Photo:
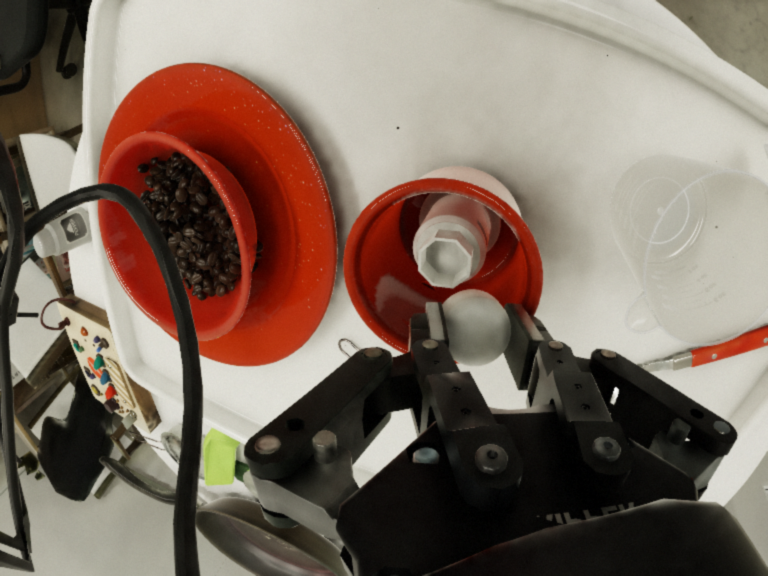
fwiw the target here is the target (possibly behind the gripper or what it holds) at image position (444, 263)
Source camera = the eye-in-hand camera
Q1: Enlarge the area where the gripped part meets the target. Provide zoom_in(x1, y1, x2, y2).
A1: zoom_in(350, 170, 570, 390)
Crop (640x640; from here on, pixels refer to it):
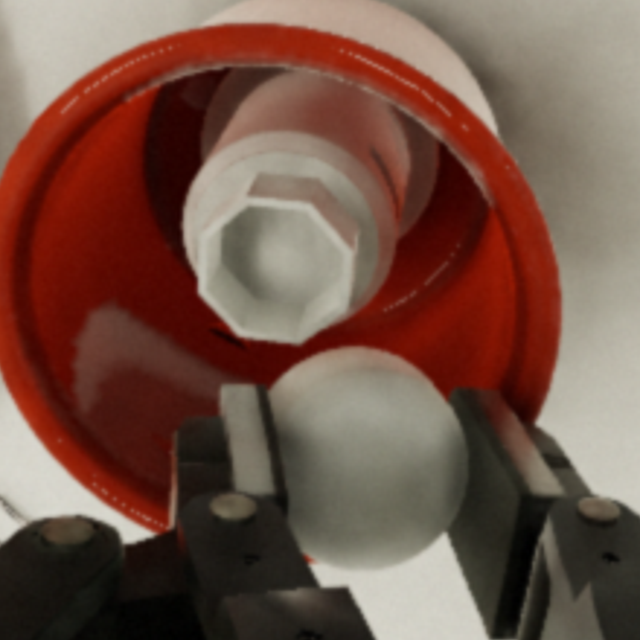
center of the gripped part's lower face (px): [352, 451]
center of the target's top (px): [275, 272]
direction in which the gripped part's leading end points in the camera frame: [0.05, -0.11, 0.99]
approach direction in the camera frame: [0.29, -0.44, 0.85]
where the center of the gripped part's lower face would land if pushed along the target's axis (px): [362, 396]

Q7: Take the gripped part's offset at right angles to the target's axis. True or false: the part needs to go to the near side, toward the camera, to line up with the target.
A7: True

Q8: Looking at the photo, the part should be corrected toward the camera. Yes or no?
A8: Yes

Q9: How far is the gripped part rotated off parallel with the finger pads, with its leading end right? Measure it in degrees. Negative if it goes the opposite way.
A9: 0

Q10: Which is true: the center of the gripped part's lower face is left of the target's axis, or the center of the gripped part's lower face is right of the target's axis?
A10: right

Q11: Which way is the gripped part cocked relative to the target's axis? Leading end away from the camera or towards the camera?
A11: away

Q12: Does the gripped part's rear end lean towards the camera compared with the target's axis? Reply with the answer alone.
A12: yes
